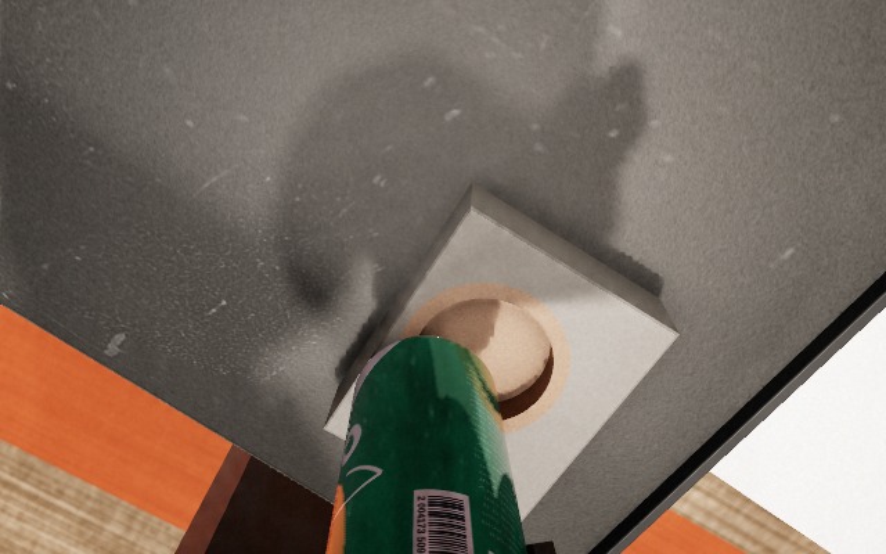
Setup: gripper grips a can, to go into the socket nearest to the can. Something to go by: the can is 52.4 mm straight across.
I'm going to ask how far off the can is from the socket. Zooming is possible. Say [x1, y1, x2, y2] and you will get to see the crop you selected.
[150, 134, 570, 554]
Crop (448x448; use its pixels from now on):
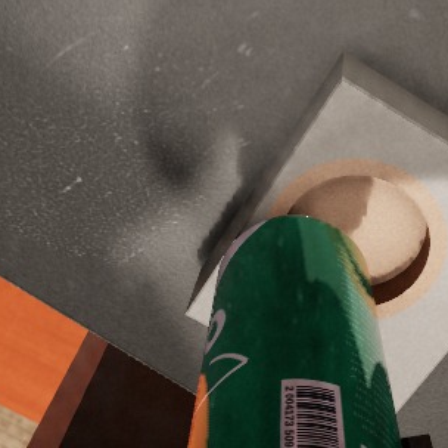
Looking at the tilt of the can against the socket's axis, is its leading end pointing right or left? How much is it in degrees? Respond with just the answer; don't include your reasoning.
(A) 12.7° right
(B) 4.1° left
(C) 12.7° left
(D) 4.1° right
B
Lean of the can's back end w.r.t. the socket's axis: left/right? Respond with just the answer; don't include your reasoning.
Right
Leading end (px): (293, 273)
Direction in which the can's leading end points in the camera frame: [-0.03, -0.35, 0.93]
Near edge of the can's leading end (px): (296, 212)
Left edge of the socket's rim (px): (280, 239)
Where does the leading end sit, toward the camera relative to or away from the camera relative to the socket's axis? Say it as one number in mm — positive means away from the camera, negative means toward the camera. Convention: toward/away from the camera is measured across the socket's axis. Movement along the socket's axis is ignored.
+1.1
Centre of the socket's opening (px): (355, 244)
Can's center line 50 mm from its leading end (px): (294, 358)
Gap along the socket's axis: 22.3 mm
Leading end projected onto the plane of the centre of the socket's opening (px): (297, 242)
